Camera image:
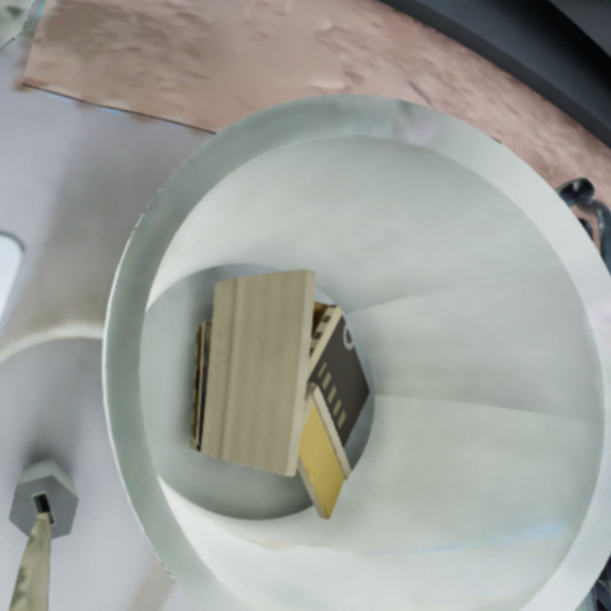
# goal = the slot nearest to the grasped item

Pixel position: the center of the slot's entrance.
(43, 510)
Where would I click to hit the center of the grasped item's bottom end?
(43, 515)
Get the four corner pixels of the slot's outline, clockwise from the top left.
(32, 496), (45, 493), (54, 523), (42, 526)
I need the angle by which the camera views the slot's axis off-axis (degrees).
10
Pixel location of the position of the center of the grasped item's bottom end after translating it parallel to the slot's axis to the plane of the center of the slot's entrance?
(43, 509)
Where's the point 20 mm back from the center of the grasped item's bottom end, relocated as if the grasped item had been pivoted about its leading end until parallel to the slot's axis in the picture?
(42, 536)
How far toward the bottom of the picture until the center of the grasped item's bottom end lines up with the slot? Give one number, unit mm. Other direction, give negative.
0.2
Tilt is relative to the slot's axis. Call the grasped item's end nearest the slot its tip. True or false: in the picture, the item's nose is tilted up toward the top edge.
True
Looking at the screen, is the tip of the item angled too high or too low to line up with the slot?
Too high
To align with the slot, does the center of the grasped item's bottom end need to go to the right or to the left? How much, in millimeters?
0.0 mm
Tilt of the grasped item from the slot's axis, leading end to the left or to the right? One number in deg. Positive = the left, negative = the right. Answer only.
-1
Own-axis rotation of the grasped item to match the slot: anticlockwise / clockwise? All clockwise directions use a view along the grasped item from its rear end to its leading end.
anticlockwise
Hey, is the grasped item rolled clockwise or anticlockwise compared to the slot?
clockwise
